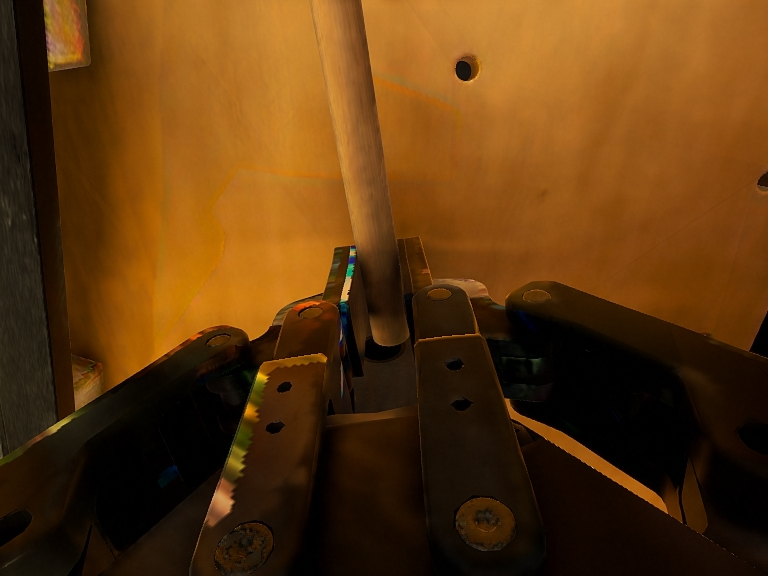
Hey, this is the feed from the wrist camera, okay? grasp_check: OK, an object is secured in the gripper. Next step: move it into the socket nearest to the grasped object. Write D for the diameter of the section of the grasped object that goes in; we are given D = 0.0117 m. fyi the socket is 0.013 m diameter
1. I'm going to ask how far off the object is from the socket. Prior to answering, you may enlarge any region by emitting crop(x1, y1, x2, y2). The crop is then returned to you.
crop(310, 210, 470, 370)
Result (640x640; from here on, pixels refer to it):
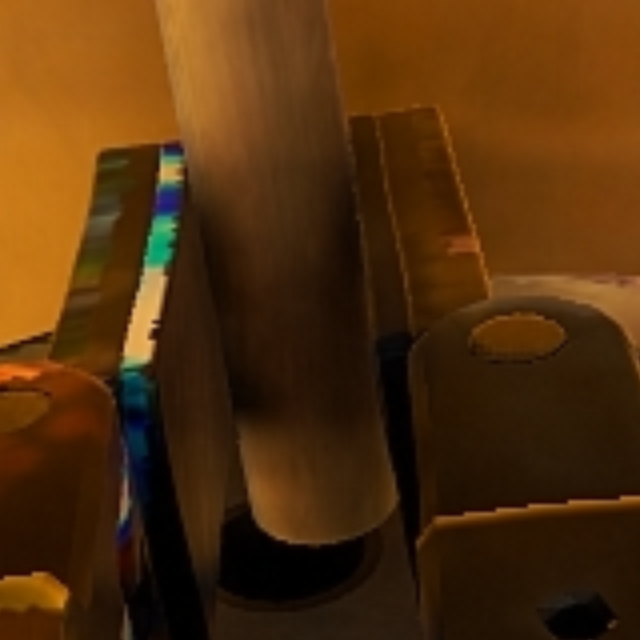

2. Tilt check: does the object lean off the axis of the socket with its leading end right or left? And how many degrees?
3° right

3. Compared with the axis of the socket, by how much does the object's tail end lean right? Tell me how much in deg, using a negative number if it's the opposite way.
-3

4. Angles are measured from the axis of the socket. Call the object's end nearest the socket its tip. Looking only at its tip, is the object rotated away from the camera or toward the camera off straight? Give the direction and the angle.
Toward the camera, 2°

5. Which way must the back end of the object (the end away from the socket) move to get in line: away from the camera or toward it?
Toward it

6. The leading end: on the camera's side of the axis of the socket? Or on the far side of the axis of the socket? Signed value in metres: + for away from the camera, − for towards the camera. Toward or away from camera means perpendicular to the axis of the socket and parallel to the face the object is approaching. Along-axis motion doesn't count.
0.000

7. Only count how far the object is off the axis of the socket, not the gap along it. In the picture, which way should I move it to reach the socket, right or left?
left

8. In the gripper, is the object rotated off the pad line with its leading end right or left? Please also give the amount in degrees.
0°

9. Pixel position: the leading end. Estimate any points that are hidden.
(326, 505)

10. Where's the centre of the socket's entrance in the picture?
(284, 550)

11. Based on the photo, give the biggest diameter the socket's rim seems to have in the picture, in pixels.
163

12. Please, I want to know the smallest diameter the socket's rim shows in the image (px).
98

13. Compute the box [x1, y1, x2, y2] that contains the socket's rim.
[203, 502, 366, 602]

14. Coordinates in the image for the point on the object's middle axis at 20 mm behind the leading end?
(288, 279)

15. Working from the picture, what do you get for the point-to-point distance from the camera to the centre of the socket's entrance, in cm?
15.6 cm

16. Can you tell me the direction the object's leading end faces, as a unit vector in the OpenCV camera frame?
[0.15, 0.88, 0.46]

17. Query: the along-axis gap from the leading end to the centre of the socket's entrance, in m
0.004

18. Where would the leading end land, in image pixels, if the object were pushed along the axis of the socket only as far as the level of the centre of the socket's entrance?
(330, 545)

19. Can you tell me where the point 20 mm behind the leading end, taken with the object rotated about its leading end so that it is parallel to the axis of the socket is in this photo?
(305, 281)
